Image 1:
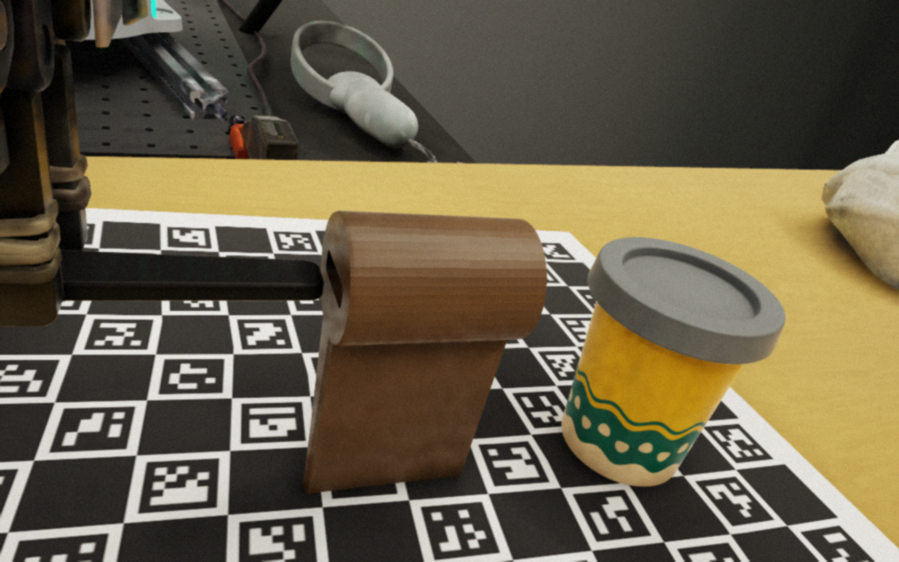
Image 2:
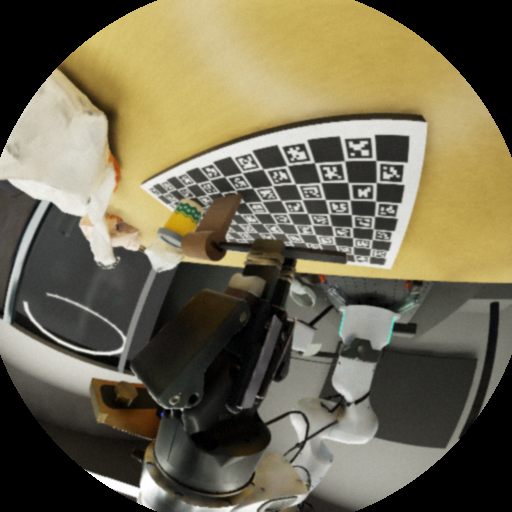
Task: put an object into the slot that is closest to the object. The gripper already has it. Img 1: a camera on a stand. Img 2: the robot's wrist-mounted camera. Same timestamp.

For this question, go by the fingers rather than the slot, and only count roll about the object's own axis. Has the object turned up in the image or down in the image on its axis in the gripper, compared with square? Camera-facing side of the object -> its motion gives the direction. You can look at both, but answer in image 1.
up

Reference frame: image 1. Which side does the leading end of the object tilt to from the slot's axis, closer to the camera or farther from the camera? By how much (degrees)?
0.0 degrees

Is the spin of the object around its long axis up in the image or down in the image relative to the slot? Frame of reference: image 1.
up

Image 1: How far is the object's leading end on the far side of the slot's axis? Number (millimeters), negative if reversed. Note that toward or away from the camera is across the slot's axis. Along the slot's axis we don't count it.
4.9

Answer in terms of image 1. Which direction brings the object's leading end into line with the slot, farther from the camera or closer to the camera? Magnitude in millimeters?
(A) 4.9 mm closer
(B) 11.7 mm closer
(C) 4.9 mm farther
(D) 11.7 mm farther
A
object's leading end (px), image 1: (321, 279)
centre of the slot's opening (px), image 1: (333, 278)
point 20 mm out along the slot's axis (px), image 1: (226, 277)
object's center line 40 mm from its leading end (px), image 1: (98, 274)
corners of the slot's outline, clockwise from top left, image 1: (328, 247), (343, 289), (339, 311), (325, 268)
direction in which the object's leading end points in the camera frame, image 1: [0.92, 0.02, 0.39]
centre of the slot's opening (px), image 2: (216, 246)
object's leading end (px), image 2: (222, 245)
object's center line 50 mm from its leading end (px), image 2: (269, 250)
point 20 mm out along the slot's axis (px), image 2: (233, 247)
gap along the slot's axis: 1.4 mm
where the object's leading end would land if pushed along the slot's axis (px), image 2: (221, 245)
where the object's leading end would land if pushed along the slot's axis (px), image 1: (328, 279)
